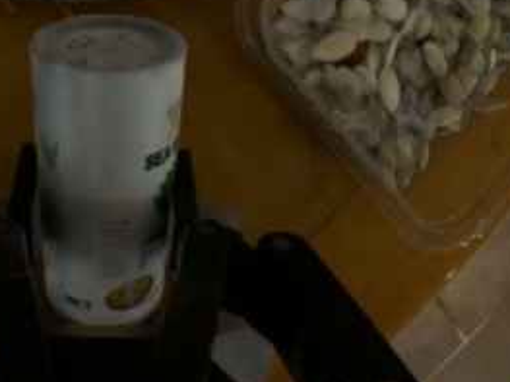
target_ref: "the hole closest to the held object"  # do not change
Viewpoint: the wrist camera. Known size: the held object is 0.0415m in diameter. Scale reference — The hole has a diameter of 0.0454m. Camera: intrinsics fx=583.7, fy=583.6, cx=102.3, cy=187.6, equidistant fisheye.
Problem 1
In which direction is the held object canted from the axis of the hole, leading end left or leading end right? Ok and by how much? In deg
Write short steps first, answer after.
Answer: Leading end at [104, 286]
50 mm back along its center line: [106, 168]
If it were straight, that would be at [106, 162]
The difference has a component of 0.2 px right
At about 3.34 px/mm, that's 0.2 / 3.34 = 0.1 mm
Its rear end leans asin(0.1 / 50) = 0° that way
Answer: 0°
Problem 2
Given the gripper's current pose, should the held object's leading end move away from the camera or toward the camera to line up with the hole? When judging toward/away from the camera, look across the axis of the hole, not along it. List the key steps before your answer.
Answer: Leading end at [104, 286], hole at [106, 280]
Gap along the axis ≈ 1.6 mm
Pushed straight in, it lands at [104, 289]
Its miss has a component of 9.6 px toward the camera
Scale that way ≈ 1.86 px/mm
Offset = 9.6 / 1.86 = 5.2 mm
Answer: Away
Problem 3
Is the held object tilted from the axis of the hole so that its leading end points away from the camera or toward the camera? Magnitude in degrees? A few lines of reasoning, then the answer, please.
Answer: Leading end at [104, 286]
50 mm back along its center line: [106, 168]
If it were straight, that would be at [106, 162]
The difference has a component of 6.0 px toward the camera
At about 1.66 px/mm, that's 6.0 / 1.66 = 3.6 mm
Its rear end leans asin(3.6 / 50) = 4° that way, so its leading end points away from the camera
Answer: Away, 4°
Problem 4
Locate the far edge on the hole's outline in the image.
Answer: [106, 242]
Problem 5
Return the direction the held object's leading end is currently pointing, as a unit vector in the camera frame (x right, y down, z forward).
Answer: [-0.01, 0.81, 0.59]
